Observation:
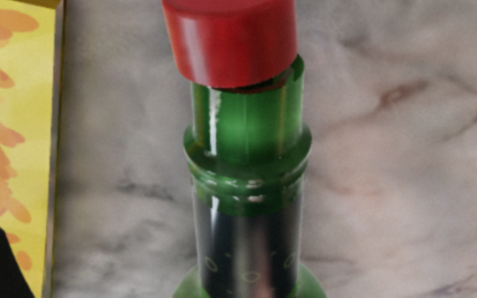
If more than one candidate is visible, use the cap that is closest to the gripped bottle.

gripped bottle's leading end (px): [246, 63]
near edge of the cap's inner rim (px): [241, 85]
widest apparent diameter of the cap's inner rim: 119 px
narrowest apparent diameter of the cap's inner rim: 62 px
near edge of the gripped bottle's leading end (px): [252, 94]
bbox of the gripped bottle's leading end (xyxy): [189, 39, 304, 94]
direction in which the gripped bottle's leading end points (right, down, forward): [0.00, -0.88, -0.48]
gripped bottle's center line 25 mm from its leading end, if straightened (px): [259, 156]
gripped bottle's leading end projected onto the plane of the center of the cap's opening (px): [244, 49]
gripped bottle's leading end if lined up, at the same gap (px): [238, 65]
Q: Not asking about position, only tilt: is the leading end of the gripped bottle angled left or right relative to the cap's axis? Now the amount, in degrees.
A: 6° right
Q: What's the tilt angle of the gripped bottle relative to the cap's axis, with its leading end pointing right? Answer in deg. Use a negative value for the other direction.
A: +6
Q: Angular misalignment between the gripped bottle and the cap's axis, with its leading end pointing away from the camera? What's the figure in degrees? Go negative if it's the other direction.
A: +4
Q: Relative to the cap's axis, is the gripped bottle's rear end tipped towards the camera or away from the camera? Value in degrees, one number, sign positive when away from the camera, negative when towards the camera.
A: -4
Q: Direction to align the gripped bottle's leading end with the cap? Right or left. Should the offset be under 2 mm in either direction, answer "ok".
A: ok
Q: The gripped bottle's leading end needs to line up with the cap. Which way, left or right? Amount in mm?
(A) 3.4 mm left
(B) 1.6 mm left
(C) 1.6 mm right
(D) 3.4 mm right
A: B
